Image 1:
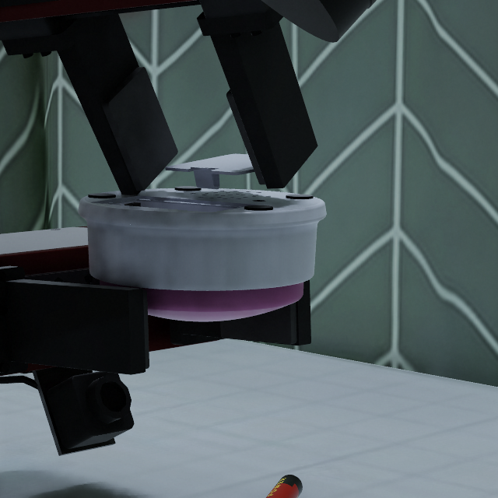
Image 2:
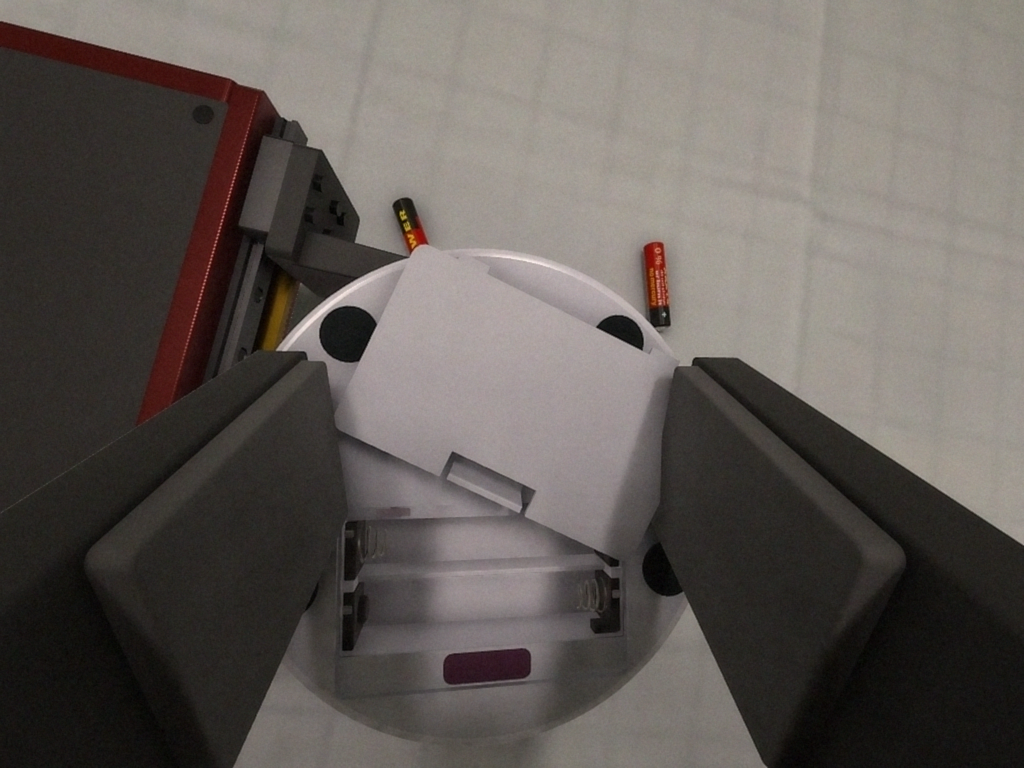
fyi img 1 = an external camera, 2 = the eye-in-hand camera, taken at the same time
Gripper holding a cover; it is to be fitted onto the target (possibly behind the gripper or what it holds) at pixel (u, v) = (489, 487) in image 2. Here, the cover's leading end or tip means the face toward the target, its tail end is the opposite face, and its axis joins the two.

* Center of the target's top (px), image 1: x=202, y=199
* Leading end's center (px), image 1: x=208, y=188
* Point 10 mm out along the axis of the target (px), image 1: x=203, y=171
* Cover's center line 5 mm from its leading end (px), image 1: x=206, y=174
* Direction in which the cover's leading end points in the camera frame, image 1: [0.12, 0.98, 0.16]
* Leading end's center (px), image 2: x=490, y=468
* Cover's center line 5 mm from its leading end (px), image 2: x=490, y=475
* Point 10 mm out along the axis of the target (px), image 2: x=496, y=497
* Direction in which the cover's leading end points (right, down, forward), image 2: [-0.05, -0.03, 1.00]
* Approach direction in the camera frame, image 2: [-0.15, 0.07, 0.99]
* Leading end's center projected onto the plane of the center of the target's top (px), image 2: x=488, y=466
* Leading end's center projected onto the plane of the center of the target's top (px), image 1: x=208, y=198

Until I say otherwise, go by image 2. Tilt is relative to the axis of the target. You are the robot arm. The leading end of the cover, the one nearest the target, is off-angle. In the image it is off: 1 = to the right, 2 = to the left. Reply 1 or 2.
1

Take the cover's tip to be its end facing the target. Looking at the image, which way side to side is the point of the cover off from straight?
Right

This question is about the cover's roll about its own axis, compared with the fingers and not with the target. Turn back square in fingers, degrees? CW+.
-25°

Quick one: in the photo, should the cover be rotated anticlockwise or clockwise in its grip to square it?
It should be rotated anticlockwise in its grip.

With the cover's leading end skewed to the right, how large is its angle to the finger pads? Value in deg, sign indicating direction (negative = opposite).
0

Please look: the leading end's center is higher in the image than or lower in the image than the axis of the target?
Higher

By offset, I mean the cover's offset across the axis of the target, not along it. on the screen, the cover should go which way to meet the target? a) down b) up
a

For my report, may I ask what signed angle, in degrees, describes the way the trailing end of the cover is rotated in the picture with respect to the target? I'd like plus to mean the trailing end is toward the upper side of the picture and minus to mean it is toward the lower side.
-6°

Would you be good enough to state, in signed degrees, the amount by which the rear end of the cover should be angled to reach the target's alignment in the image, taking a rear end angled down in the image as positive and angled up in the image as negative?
-6°

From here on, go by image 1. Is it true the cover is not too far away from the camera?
No

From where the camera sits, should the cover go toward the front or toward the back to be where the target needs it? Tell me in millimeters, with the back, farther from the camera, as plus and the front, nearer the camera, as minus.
-3.2 mm
